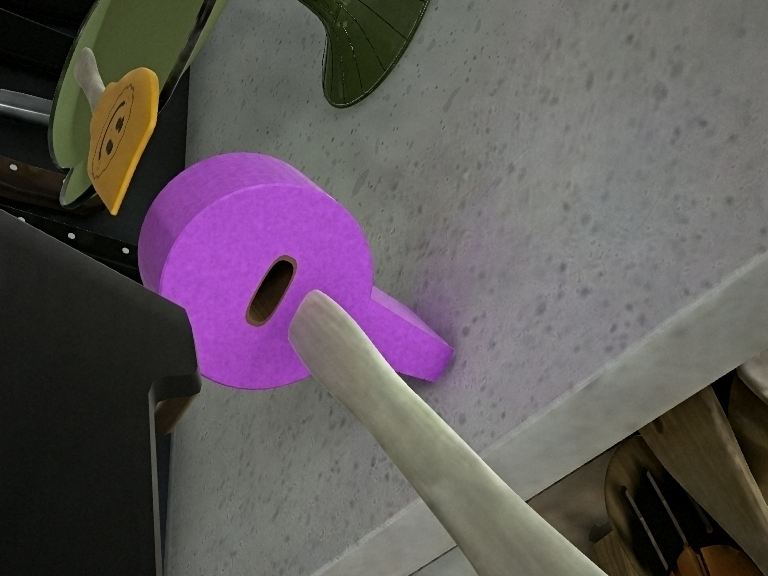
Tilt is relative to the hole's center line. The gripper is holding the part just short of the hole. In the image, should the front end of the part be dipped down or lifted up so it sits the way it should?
up
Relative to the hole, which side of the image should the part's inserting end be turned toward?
Left
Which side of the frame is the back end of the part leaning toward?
Left
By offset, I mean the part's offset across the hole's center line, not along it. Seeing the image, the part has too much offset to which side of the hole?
The right
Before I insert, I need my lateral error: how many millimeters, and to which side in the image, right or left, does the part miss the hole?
5 mm, right
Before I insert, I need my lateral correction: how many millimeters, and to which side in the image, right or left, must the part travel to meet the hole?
5 mm, left
